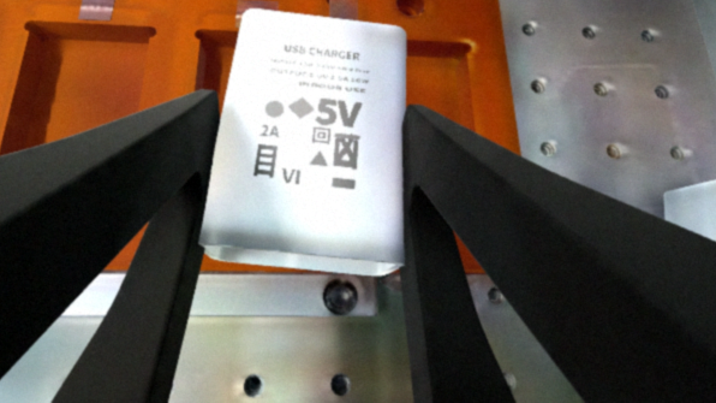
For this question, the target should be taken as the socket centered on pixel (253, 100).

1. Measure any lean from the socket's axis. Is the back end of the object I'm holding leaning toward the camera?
No.
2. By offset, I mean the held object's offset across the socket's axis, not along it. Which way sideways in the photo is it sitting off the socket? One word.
right
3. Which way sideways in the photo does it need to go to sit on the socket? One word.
left
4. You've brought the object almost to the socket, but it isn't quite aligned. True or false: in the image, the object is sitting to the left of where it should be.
False
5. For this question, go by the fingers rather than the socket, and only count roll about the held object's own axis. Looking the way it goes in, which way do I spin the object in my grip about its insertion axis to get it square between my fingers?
Counterclockwise
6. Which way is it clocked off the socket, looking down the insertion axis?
Clockwise
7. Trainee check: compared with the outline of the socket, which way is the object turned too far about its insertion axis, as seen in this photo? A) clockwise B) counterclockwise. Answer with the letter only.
A
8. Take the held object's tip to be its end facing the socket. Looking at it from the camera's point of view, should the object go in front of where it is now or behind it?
behind
